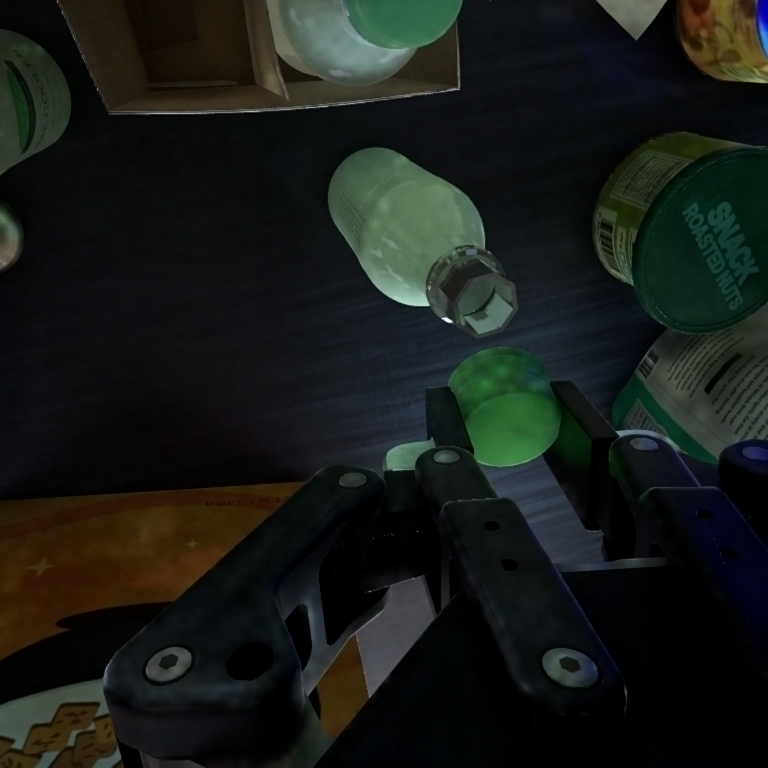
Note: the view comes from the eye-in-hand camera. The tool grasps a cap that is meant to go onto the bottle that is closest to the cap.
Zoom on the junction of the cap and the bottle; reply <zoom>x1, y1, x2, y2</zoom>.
<zoom>320, 230, 570, 480</zoom>
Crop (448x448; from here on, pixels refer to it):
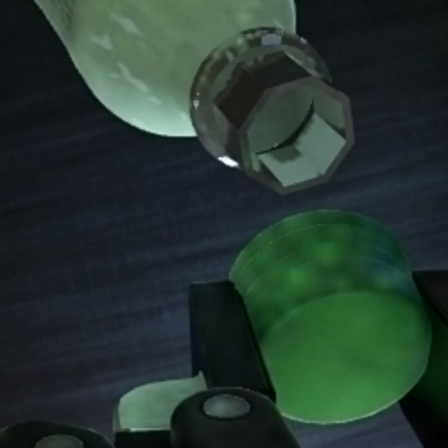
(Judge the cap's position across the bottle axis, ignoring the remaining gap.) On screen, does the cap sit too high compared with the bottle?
No
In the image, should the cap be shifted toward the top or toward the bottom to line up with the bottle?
Toward the top
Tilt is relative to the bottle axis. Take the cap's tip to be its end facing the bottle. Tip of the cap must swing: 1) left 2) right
1
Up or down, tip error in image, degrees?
Up 11°
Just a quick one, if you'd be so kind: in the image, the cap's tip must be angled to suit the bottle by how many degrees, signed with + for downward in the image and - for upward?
+11°
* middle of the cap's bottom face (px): (313, 276)
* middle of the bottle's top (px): (297, 136)
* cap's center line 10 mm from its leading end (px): (328, 321)
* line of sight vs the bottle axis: 30 degrees
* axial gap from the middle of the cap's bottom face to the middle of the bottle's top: 29 mm
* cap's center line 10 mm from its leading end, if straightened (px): (340, 308)
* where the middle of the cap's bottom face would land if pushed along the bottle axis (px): (249, 197)
